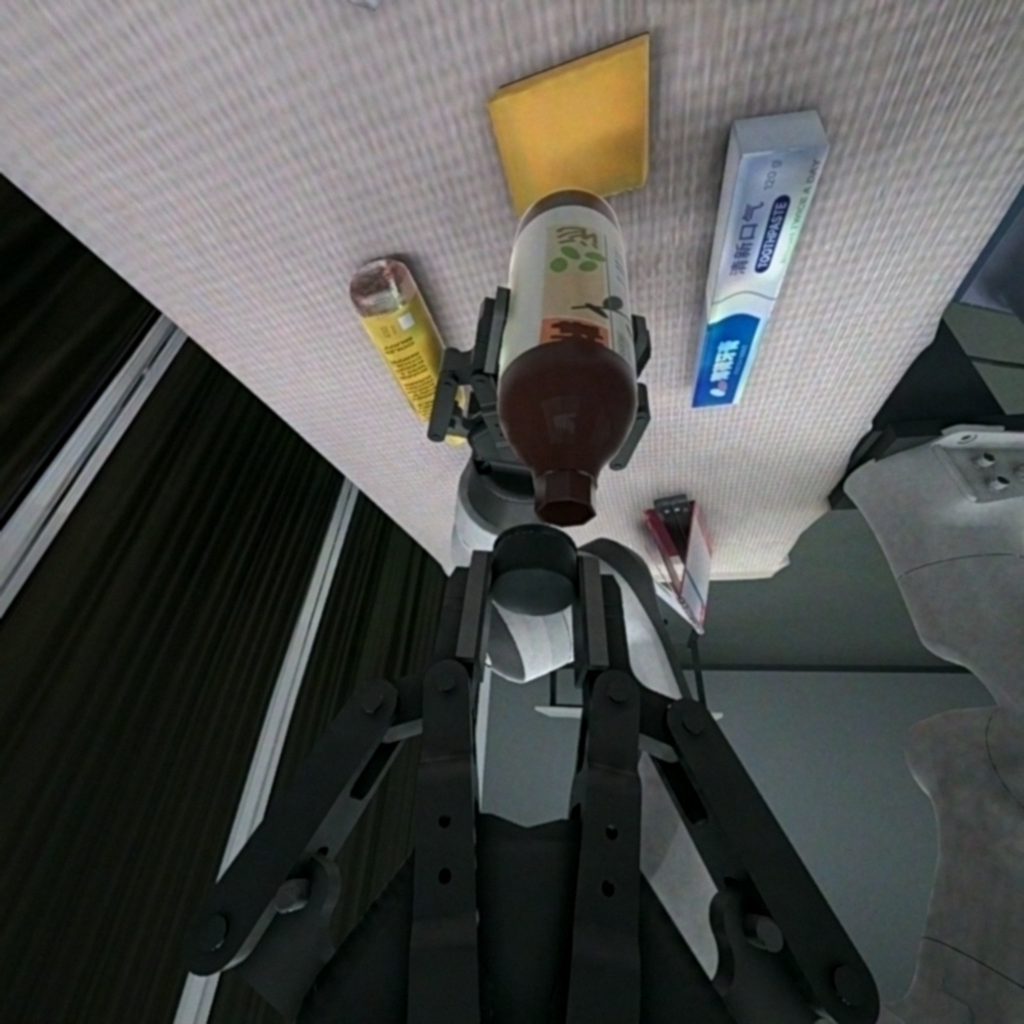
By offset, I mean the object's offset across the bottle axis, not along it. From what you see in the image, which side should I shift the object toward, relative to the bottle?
The right

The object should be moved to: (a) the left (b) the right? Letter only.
b

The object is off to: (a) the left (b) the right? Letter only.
a

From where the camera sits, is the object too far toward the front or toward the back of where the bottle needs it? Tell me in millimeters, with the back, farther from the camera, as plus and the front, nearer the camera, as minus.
-7 mm

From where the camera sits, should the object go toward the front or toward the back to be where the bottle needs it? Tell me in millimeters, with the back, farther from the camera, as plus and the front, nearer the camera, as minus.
+7 mm

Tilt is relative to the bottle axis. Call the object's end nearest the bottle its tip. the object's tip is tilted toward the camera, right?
no
